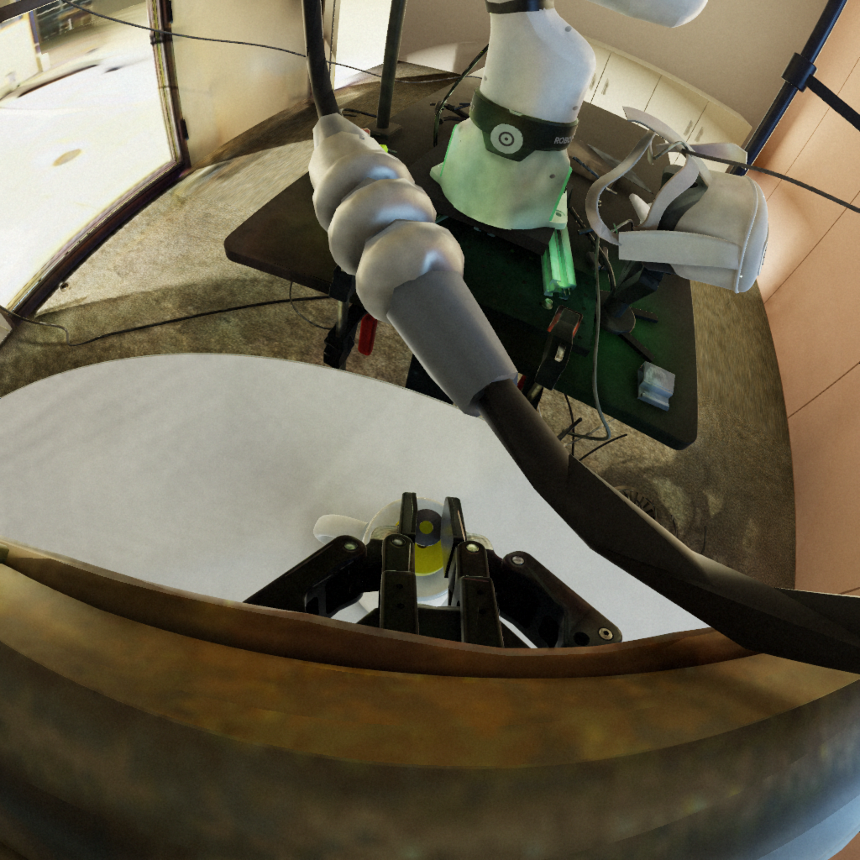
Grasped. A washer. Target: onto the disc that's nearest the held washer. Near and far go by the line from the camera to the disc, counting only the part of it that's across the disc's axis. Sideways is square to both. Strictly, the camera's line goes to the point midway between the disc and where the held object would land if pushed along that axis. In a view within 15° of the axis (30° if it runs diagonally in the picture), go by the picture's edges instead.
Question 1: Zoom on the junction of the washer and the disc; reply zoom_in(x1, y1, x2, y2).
zoom_in(350, 490, 470, 610)
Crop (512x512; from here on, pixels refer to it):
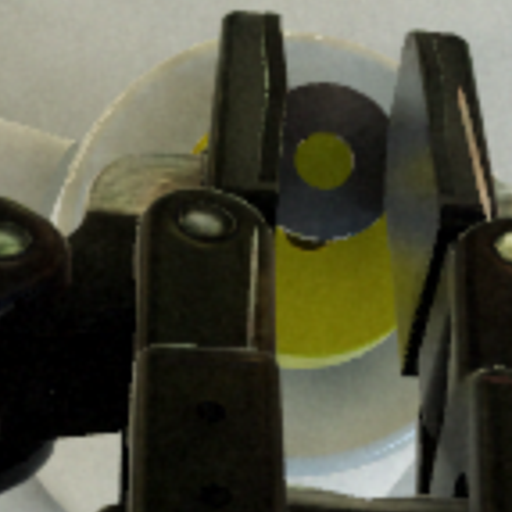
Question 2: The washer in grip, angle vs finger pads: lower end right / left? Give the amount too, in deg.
Unclear from this view: probably between 33° left and 17° right. A closer look or another angle would help.
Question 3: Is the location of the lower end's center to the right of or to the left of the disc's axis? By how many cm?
0.3 cm left
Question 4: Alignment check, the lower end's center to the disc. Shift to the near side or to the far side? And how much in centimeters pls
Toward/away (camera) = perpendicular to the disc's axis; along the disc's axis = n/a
0.0 cm
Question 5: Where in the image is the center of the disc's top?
(309, 222)
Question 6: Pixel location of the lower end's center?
(322, 163)
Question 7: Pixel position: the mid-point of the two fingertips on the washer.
(334, 86)
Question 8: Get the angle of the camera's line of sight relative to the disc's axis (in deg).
15
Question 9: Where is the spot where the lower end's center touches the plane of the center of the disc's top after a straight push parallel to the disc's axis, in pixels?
(295, 209)
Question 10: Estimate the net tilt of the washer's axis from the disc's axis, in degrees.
4
